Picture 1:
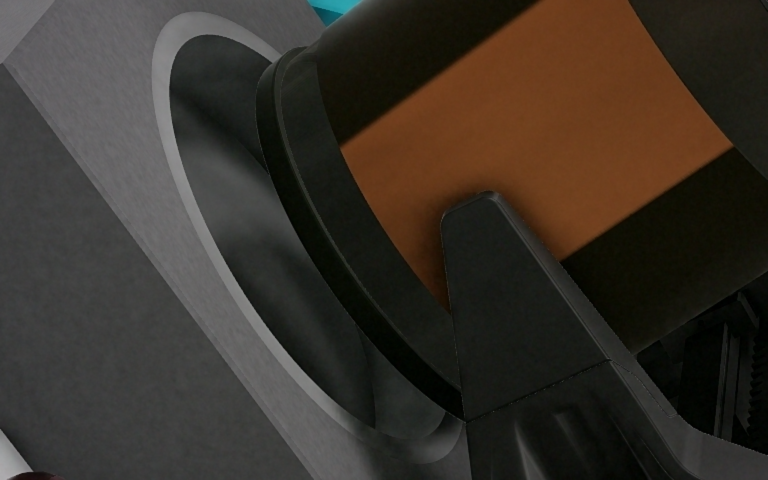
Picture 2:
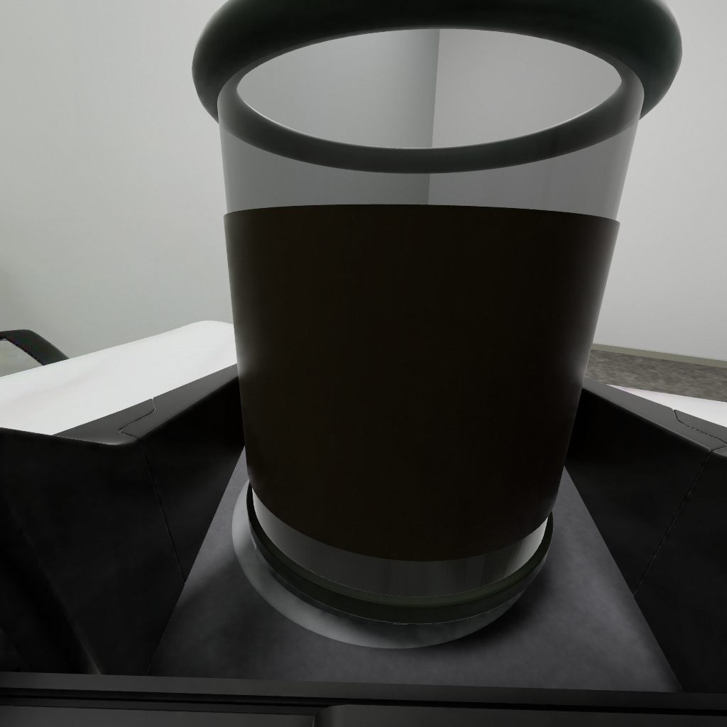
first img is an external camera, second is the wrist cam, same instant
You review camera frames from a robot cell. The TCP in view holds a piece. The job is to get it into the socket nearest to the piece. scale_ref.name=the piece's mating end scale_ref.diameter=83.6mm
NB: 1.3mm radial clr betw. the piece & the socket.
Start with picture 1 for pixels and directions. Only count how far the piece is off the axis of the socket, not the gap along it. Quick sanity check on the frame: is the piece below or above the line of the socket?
Below

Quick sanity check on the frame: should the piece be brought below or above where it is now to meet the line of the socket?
Above

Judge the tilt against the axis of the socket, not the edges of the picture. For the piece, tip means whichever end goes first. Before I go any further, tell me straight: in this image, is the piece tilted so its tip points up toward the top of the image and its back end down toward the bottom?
No

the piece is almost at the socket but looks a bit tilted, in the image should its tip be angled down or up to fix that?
its tip should be angled up.

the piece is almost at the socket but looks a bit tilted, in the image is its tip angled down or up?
its tip is angled down.

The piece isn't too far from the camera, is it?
Yes, it is.

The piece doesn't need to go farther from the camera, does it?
No, it doesn't.

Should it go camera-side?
Yes.
